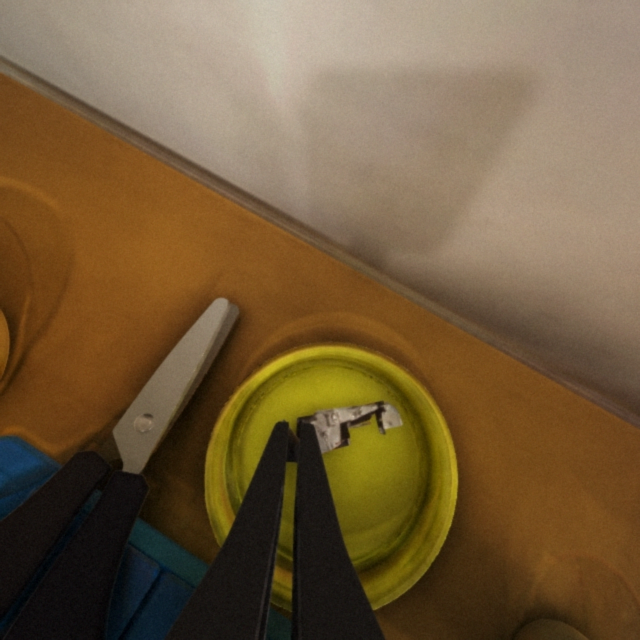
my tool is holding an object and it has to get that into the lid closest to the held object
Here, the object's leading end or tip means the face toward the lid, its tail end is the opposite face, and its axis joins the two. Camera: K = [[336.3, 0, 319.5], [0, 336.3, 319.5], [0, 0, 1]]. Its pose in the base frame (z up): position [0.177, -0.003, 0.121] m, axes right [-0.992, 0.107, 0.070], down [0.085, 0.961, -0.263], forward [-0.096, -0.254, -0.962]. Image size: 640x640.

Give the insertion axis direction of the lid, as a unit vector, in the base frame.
[0.00, 0.00, -1.00]
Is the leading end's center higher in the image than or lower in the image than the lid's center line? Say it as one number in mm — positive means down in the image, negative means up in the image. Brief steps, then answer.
Leading end at (288, 435), lid at (334, 466)
Gap along the axis ≈ 1.0 mm
Pushed straight in, it lands at (288, 435)
Its miss has a component of 31.2 px up in the image
Scale that way ≈ 3.67 px/mm
Offset = 31.2 / 3.67 = 8.5 mm
=> -8.5
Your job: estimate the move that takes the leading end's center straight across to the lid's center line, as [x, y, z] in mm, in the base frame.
[-12.4, 9.9, 0.0]
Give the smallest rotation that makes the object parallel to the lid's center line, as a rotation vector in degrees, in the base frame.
[-1, 0, 0]
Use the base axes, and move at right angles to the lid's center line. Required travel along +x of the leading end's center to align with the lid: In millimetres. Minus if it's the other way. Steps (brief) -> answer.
Move right ≈ 13.4 mm, along [-0.99, 0.11, 0.00]
Move down in the image ≈ 8.5 mm, along [0.11, 0.99, 0.00]
x: 13.4 × -0.99 + 8.5 × 0.11 = -12.3 mm
=> -12.3
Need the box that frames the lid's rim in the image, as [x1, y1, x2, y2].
[211, 348, 451, 609]
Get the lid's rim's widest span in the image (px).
262 px
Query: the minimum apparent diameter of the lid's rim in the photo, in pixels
239 px
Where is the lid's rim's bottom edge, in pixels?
(335, 610)
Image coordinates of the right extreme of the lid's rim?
(451, 465)
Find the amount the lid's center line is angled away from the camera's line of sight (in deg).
10 deg
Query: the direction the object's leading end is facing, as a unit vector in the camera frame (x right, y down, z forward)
[-0.07, 0.27, 0.96]
